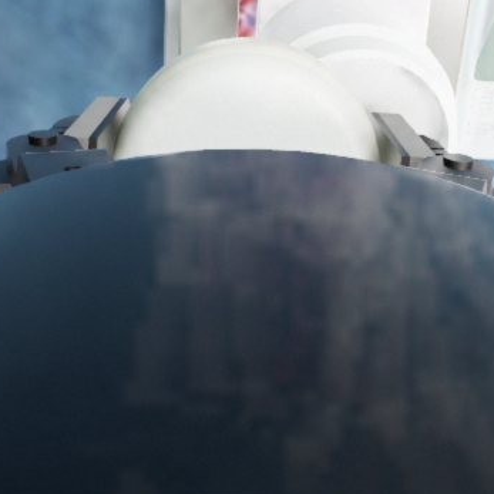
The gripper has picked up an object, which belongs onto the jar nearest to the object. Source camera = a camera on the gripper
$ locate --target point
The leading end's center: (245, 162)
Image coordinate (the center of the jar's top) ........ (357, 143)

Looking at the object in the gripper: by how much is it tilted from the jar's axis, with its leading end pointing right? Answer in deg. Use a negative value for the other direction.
-1.7

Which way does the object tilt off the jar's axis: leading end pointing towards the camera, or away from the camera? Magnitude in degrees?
9.5 deg away

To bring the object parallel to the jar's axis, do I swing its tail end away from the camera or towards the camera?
Away

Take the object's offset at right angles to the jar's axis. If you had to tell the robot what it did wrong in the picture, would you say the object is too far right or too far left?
I'd say it's too far left.

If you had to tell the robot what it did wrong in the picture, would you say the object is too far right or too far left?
I'd say it's too far left.

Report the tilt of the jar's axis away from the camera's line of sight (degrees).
26.5

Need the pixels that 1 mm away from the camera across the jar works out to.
4.1

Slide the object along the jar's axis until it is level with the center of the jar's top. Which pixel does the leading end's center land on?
(245, 151)

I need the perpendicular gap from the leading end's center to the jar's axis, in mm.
25.0
